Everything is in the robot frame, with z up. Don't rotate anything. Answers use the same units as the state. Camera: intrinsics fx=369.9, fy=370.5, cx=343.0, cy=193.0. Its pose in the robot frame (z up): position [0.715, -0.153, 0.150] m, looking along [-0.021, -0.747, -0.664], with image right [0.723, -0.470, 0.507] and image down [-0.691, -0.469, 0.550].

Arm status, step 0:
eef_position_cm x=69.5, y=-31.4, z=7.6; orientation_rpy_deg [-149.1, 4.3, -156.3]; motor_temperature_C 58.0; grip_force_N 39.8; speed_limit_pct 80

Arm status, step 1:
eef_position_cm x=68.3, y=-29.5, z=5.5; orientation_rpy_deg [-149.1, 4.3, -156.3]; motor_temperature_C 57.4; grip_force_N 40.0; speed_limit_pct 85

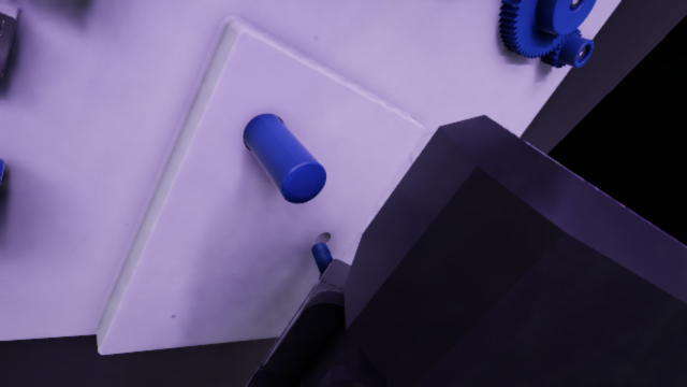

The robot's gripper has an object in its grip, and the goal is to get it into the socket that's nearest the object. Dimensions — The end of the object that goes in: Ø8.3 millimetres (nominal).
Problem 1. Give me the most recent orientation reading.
[-149.1, 4.3, -156.3]

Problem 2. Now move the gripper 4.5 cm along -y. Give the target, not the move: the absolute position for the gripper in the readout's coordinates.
x=68.3, y=-34.0, z=5.5

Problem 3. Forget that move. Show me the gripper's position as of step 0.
x=69.5, y=-31.4, z=7.6
